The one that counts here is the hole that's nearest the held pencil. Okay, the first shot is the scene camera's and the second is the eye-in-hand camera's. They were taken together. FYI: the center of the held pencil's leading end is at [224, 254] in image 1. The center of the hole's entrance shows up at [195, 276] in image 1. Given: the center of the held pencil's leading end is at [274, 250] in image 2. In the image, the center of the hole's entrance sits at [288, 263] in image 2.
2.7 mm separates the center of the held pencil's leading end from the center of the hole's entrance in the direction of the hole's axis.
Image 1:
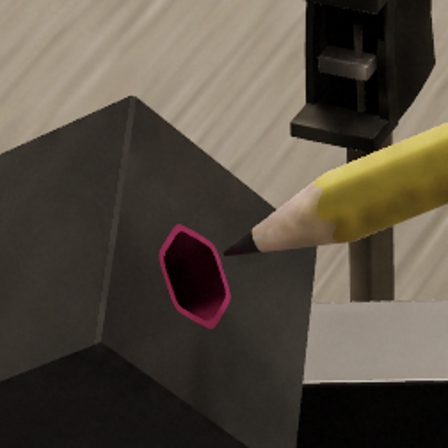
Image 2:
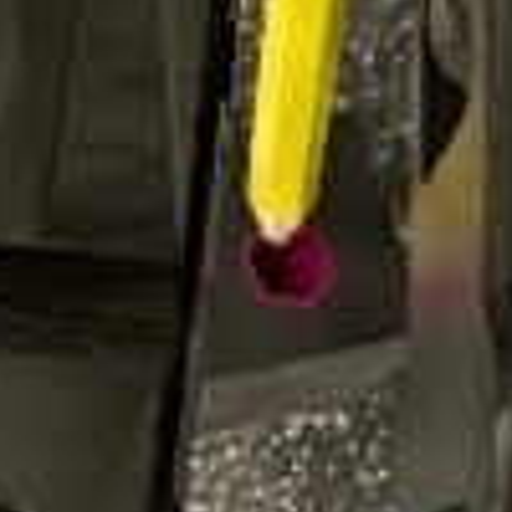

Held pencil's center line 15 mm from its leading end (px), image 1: [357, 199]
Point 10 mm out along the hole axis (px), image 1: [272, 245]
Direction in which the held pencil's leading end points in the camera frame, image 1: [-0.87, 0.31, 0.38]
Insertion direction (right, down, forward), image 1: [-0.77, 0.24, 0.58]
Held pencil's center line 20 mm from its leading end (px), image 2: [287, 158]
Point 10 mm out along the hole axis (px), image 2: [314, 230]
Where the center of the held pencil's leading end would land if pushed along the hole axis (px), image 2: [268, 259]
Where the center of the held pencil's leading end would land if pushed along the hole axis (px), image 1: [203, 262]

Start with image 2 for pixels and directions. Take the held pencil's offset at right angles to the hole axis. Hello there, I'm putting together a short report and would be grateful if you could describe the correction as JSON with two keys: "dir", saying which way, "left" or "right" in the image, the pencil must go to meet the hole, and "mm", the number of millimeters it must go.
{"dir": "right", "mm": 2}

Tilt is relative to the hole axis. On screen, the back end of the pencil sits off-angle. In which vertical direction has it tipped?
Up

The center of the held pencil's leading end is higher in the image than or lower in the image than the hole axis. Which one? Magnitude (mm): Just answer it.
0 mm

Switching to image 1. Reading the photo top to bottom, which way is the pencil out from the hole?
Toward the top

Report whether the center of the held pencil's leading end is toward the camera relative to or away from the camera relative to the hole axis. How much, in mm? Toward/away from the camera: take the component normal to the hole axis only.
2 mm away

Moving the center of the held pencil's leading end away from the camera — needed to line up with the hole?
No
